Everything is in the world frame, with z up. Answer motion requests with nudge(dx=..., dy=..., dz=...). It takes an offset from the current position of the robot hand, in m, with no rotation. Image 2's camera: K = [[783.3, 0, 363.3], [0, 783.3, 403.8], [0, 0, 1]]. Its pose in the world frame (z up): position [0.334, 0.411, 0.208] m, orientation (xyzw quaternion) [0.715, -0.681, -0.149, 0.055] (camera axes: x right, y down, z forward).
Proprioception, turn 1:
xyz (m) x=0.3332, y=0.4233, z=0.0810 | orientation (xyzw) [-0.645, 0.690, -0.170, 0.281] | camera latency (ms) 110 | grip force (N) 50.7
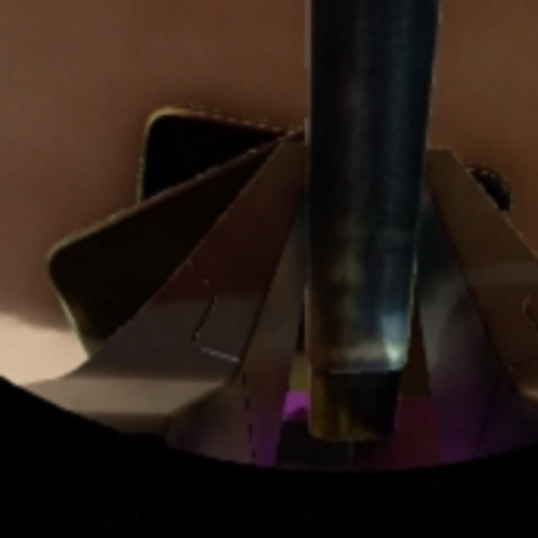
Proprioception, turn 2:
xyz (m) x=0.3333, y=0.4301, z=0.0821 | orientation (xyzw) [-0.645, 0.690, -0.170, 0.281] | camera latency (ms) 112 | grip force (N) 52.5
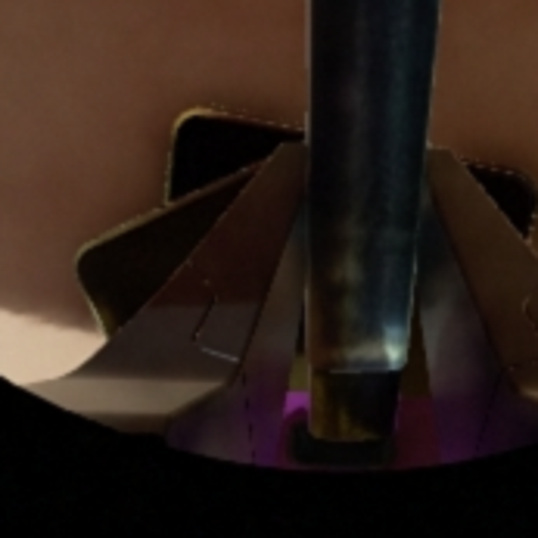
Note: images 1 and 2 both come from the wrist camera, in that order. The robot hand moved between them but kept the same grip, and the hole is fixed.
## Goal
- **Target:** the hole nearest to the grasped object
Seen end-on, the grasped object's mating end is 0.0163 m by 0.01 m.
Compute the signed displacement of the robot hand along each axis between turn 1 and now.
x=0.0001, y=0.0068, z=0.0011
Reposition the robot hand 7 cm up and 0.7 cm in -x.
nudge(dx=-0.0070, dy=0.0000, dz=0.0700)
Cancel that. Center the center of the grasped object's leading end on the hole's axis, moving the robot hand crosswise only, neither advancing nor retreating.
nudge(dx=-0.0008, dy=0.0016, dz=0.0022)
